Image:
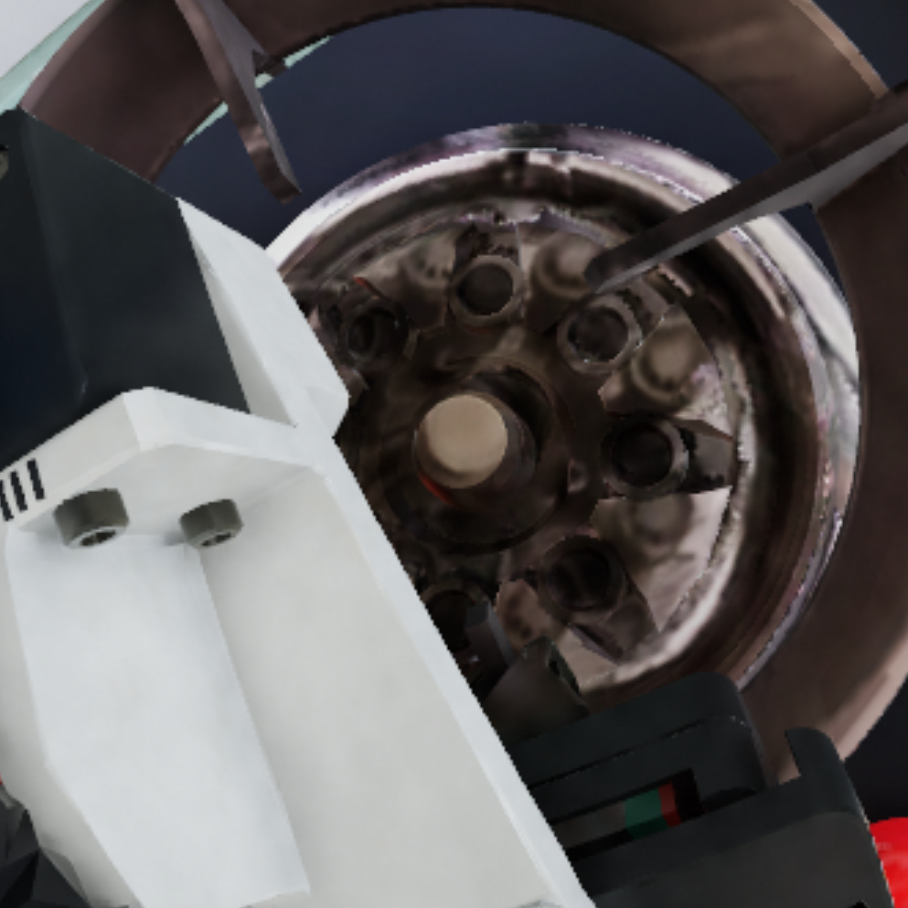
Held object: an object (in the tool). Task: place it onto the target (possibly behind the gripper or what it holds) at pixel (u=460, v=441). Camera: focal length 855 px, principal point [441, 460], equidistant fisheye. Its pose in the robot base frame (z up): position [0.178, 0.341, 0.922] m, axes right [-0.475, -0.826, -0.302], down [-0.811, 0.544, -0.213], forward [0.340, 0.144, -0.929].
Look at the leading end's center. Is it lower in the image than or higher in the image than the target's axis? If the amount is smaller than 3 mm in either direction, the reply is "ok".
higher
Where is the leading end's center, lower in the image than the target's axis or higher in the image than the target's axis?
higher
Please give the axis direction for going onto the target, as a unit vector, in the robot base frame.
[0.00, 0.00, -1.00]
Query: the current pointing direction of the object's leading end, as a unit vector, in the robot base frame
[0.22, -0.10, -0.97]
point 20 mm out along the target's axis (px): [438, 422]
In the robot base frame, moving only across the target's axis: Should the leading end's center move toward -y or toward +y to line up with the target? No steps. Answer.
+y
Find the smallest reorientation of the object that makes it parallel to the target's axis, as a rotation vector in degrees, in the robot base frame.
[6, 13, 0]
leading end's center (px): [437, 400]
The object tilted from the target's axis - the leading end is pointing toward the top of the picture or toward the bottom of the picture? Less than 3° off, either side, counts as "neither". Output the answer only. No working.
up
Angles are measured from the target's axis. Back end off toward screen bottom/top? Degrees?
Toward screen bottom, 14°
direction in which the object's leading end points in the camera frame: [0.27, -0.03, 0.96]
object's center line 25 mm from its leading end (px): [405, 395]
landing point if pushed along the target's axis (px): [467, 427]
